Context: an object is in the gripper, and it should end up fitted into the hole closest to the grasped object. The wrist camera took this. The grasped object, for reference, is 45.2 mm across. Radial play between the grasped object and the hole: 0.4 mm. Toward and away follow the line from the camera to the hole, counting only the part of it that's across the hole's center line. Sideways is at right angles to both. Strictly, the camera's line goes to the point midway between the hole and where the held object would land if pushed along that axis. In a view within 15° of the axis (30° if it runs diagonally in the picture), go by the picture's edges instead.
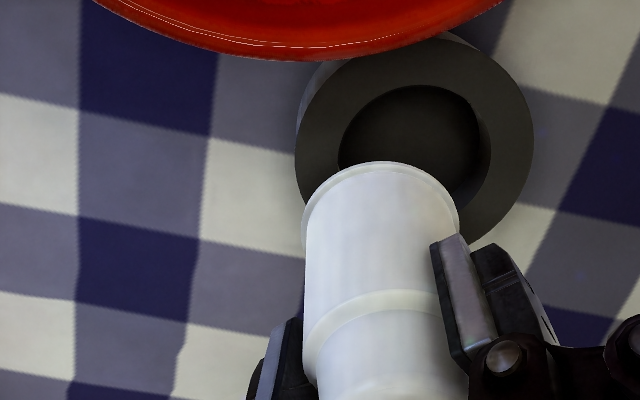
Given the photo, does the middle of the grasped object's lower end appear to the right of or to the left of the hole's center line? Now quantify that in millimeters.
16.2 mm left

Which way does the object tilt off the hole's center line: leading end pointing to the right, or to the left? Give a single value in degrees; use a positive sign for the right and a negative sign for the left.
4

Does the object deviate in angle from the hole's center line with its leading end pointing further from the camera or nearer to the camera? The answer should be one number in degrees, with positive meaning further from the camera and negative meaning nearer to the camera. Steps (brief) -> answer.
Leading end at (378, 229)
50 mm back along its center line: (395, 358)
If it were straight, that would be at (406, 343)
The difference has a component of 12.1 px further from the camera
At about 3.73 px/mm, that's 12.1 / 3.73 = 3.2 mm
Its back end leans asin(3.2 / 50) = 4° that way, so its leading end points nearer to the camera
Answer: -4

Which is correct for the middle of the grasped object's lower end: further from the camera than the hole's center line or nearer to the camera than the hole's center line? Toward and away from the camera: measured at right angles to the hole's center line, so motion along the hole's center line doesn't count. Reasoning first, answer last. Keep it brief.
Leading end at (378, 229), hole at (414, 160)
Gap along the axis ≈ 13.0 mm
Pushed straight in, it lands at (374, 209)
Its miss has a component of 33.0 px further from the camera
Scale that way ≈ 2.95 px/mm
Offset = 33.0 / 2.95 = 11.2 mm
Answer: further
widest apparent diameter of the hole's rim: 156 px
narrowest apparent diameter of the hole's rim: 140 px
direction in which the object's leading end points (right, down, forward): [0.02, -0.50, 0.86]
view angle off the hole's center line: 24°
